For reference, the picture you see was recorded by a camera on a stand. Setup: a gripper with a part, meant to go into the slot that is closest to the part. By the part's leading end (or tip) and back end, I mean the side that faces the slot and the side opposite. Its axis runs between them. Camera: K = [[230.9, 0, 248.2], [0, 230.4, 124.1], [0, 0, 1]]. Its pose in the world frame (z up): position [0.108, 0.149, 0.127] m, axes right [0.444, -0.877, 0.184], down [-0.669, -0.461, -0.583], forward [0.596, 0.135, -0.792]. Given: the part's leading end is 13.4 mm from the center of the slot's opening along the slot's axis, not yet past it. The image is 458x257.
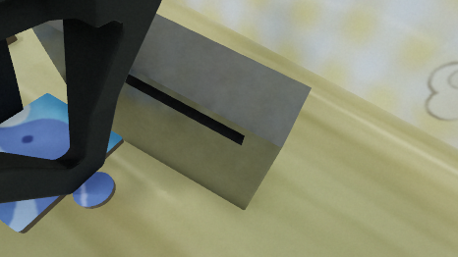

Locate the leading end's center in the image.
(85, 116)
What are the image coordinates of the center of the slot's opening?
(160, 96)
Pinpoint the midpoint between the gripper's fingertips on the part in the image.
(42, 148)
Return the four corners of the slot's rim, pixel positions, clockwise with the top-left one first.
(84, 50), (244, 135), (241, 145), (90, 63)
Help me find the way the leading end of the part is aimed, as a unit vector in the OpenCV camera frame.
[0.46, -0.67, 0.58]
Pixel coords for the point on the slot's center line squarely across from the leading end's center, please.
(133, 121)
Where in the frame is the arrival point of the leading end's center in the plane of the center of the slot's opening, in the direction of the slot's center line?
(111, 96)
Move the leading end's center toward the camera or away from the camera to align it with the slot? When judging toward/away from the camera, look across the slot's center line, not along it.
toward
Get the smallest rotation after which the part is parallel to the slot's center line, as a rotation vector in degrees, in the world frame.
[0, 1, 1]
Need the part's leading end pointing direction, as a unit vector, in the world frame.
[1.00, -0.01, 0.02]
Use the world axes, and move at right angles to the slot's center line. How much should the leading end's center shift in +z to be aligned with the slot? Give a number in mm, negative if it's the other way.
19.0
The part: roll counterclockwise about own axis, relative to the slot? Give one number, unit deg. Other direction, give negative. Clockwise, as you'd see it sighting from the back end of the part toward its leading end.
0.4
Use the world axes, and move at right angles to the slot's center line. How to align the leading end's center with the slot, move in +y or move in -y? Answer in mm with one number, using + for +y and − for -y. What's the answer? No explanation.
-29.0
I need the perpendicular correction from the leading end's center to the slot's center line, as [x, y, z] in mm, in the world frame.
[0.0, -29.0, 19.0]
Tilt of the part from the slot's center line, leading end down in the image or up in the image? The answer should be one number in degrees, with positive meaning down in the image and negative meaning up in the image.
0.1
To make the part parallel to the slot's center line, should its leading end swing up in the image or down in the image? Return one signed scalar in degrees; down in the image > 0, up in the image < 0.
-0.1
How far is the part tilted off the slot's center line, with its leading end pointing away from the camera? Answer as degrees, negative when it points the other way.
-1.2
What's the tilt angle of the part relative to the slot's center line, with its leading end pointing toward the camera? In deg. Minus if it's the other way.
1.2
